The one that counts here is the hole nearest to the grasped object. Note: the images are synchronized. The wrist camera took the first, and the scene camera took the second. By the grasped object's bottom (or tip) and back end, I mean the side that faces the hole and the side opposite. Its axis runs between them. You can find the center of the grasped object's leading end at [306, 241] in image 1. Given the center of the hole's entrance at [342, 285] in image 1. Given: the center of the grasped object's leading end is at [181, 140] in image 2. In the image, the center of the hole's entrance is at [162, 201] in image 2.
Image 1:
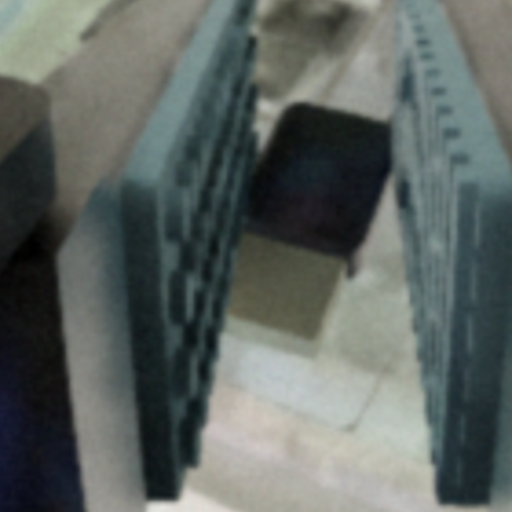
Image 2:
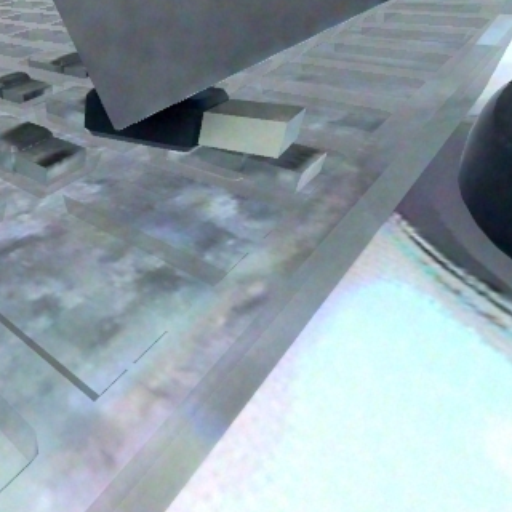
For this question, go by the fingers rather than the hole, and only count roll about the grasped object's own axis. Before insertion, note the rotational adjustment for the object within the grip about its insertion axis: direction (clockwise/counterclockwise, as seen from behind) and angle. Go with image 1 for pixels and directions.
Counterclockwise, 18°
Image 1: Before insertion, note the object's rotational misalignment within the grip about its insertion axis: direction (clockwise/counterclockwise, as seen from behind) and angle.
Clockwise, 18°
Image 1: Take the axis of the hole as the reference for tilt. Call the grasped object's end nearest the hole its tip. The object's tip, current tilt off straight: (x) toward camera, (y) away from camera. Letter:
y
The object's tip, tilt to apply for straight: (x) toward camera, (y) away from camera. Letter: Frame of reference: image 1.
x
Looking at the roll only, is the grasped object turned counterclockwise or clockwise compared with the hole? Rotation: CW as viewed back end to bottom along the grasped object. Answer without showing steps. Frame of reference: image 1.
Counterclockwise
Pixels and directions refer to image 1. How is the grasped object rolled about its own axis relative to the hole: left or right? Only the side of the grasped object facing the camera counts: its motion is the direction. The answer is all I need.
Right
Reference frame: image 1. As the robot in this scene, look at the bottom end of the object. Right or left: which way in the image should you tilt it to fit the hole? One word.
right
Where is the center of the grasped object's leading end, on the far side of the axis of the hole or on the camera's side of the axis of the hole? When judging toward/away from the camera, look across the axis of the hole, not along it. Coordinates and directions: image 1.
Camera's side
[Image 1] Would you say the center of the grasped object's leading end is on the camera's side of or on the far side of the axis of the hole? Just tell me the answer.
Camera's side
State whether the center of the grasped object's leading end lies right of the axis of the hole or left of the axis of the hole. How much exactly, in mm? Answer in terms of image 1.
Left, 2 mm
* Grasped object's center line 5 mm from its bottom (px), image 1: [305, 216]
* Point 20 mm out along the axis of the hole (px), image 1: [310, 187]
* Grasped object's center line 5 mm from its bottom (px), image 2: [187, 106]
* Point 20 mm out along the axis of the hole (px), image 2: [176, 87]
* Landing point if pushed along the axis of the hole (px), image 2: [172, 208]
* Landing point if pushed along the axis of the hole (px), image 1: [326, 299]
